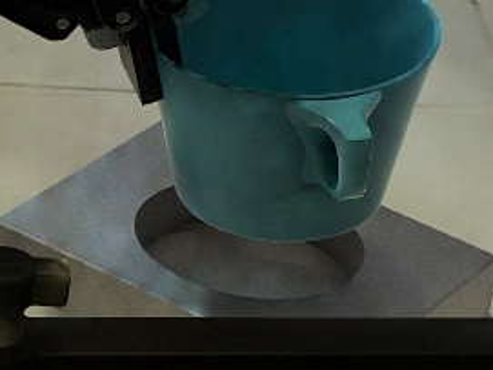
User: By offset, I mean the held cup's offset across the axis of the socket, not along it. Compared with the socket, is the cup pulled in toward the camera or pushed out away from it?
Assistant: Pulled in

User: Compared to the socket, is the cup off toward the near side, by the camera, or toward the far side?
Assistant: Toward the near side, 9.4 mm.

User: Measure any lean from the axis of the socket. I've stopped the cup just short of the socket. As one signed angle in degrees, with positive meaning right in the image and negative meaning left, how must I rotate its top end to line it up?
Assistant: 5°

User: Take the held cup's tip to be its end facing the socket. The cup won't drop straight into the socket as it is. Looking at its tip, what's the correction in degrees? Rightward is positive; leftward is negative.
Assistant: -5°

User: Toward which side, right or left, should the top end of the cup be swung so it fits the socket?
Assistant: right

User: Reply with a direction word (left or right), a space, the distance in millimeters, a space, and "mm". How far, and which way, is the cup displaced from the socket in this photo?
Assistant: right 7.3 mm
